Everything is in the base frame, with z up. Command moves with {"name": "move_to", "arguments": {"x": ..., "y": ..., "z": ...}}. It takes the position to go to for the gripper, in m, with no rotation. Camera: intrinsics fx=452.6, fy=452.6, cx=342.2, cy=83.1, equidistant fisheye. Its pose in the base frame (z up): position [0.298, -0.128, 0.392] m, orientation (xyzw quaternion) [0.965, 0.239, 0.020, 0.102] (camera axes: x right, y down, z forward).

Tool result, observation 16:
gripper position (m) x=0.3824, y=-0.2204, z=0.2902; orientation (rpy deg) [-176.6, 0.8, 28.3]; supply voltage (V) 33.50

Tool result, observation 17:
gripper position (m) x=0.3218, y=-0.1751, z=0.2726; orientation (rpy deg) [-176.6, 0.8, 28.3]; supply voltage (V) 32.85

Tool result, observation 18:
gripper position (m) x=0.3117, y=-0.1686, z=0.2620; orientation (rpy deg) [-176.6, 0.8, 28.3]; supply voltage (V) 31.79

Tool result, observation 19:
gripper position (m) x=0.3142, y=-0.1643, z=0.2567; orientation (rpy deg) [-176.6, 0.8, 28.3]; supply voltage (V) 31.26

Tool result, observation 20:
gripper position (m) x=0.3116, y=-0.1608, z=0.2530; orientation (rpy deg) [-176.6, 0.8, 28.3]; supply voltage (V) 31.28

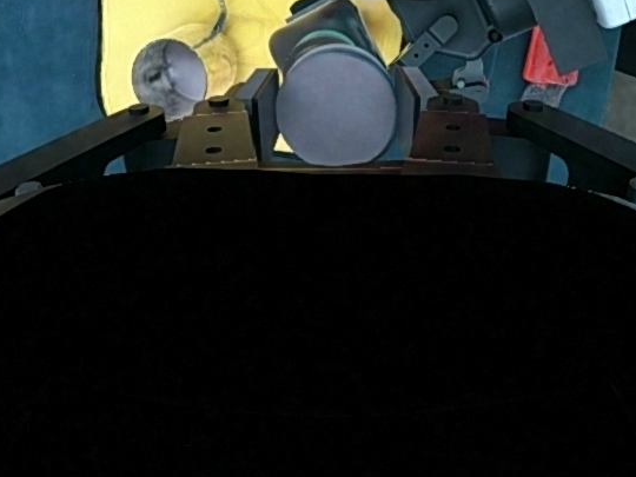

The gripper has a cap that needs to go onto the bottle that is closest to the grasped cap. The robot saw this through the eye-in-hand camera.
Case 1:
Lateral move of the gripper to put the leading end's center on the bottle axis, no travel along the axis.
{"name": "move_to", "arguments": {"x": 0.3059, "y": -0.1659, "z": 0.2530}}

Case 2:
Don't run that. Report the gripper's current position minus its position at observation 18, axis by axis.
x=-0.0001, y=0.0078, z=-0.0090

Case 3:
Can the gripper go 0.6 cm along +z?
{"name": "move_to", "arguments": {"x": 0.3116, "y": -0.1608, "z": 0.2590}}
